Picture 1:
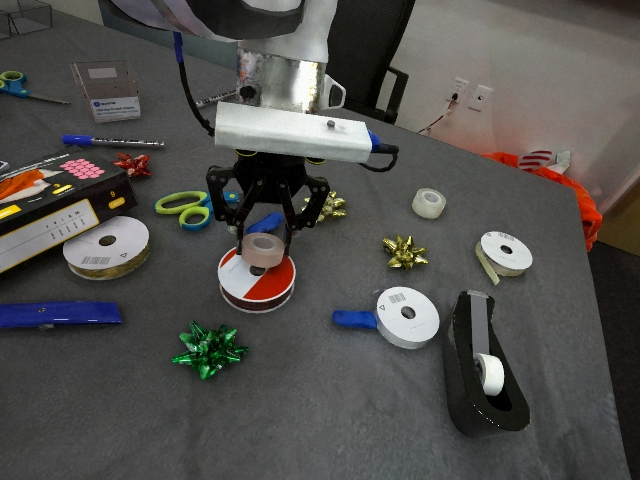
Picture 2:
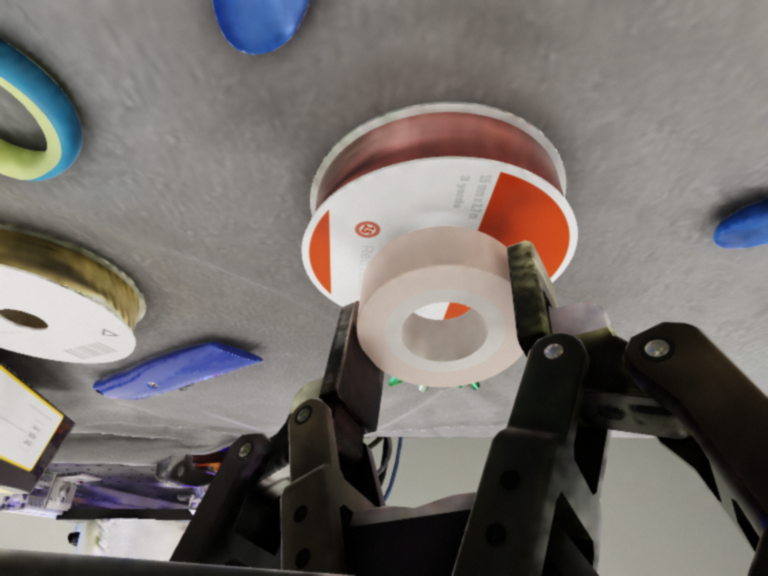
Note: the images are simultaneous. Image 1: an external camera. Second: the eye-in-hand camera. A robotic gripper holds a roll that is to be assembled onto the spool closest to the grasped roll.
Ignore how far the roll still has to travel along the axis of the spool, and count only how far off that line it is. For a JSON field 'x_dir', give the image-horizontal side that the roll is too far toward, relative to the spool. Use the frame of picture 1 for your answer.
right
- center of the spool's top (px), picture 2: (436, 262)

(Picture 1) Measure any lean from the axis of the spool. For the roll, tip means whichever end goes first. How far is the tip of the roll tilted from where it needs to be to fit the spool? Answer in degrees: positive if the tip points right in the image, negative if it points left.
-5.9°

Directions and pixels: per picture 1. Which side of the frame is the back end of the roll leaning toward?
Right
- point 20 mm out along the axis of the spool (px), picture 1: (258, 259)
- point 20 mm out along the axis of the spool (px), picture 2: (439, 309)
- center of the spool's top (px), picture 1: (257, 269)

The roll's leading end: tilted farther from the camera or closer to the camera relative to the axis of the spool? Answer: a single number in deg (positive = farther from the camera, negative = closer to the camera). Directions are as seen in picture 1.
-15.6

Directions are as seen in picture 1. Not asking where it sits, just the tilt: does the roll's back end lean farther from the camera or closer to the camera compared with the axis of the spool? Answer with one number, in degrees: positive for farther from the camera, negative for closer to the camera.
15.6
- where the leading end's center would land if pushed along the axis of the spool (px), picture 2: (437, 248)
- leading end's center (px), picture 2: (440, 291)
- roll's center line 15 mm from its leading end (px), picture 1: (263, 246)
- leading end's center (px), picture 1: (261, 255)

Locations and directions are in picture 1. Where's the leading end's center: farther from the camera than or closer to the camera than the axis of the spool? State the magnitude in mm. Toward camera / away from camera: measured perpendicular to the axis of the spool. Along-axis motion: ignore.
farther, 8 mm

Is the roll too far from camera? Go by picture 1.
Yes
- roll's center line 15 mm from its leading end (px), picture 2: (443, 323)
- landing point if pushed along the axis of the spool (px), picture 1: (260, 265)
